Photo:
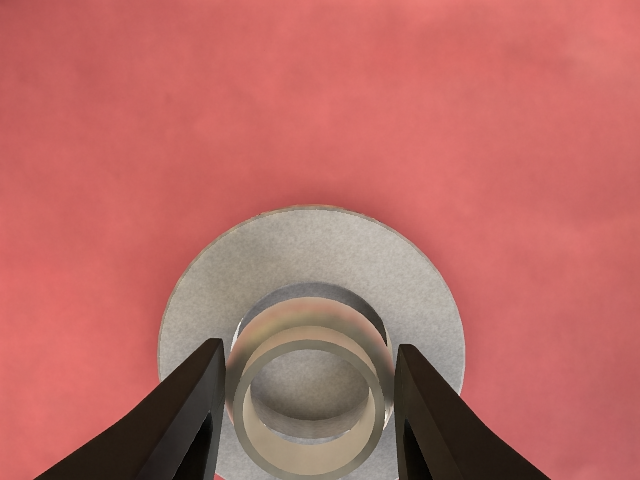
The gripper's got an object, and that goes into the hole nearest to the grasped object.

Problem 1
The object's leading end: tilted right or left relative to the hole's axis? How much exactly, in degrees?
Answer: 0°

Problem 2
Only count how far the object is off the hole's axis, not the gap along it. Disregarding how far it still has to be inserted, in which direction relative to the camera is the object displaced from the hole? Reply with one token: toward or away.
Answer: toward

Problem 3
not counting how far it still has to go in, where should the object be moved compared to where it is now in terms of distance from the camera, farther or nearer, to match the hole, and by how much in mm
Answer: farther, 2.2 mm

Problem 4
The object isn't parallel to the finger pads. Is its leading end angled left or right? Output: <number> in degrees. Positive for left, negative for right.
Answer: 1

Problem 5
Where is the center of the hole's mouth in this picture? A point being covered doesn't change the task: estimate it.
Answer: (311, 361)

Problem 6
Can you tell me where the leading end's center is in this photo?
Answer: (310, 377)

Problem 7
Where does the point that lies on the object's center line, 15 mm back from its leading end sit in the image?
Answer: (309, 406)

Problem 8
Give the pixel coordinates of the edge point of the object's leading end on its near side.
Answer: (312, 296)

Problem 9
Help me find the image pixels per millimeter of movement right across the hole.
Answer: 3.8

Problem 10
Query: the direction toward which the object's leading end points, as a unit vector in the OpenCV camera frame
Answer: [-0.01, -0.13, 0.99]

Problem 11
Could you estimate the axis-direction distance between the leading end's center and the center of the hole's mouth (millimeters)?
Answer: 17.1 mm

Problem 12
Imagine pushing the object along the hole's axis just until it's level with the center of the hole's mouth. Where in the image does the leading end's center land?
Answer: (310, 353)
